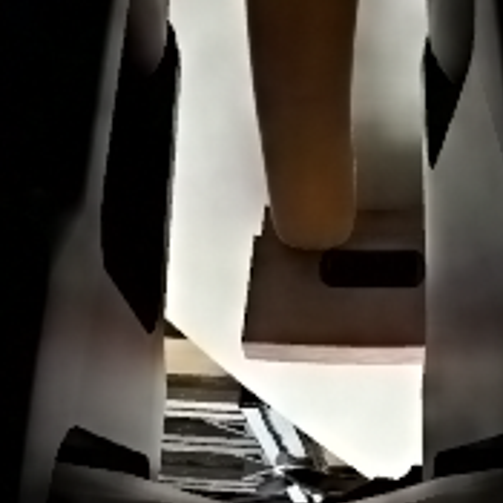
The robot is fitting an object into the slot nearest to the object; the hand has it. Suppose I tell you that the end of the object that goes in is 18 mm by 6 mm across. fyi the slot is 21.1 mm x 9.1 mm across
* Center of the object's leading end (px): [313, 240]
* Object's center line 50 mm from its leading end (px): [314, 166]
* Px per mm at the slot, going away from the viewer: 3.7
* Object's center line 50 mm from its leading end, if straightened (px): [316, 164]
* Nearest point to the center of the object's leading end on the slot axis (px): [372, 268]
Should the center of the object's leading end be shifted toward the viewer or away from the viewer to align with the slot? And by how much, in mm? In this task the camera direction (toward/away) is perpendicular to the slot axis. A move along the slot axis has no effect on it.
Toward, 6.2 mm
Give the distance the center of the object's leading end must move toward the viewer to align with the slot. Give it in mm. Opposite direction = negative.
6.2
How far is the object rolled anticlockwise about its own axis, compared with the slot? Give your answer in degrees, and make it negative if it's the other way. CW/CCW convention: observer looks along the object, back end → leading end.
3
